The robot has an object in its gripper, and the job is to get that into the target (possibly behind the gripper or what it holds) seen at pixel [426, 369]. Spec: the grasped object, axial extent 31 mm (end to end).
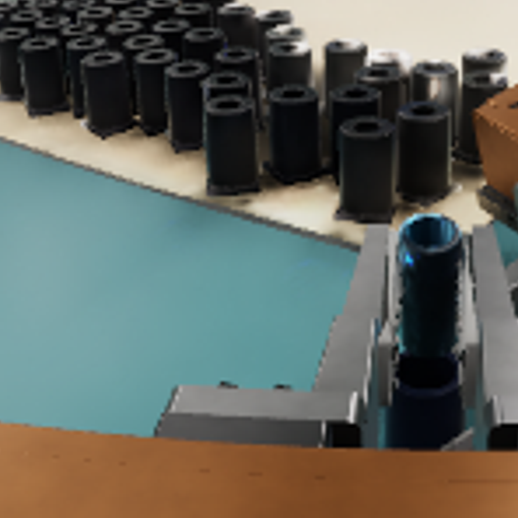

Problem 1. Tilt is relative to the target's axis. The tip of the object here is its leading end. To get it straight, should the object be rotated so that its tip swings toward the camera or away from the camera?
Toward the camera
